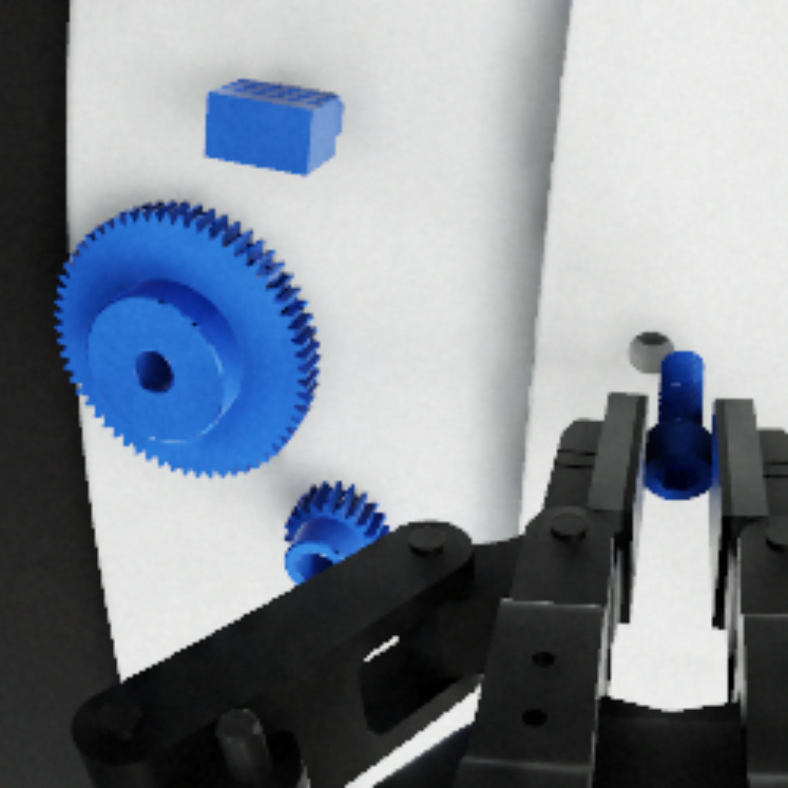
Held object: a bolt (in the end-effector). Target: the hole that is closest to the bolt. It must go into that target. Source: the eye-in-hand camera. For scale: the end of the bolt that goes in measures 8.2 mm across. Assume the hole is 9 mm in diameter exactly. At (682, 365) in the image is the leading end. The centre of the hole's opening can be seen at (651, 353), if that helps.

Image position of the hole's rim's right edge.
(674, 354)

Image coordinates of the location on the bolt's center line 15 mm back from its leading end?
(680, 422)

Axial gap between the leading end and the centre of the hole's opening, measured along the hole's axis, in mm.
4.7 mm

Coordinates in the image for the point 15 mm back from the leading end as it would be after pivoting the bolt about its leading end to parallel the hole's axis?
(682, 400)

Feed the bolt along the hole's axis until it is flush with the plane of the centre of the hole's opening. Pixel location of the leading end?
(682, 354)

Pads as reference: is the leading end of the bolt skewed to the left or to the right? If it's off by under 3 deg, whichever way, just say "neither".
neither

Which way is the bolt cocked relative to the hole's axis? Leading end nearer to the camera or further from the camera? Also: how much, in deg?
19 deg nearer
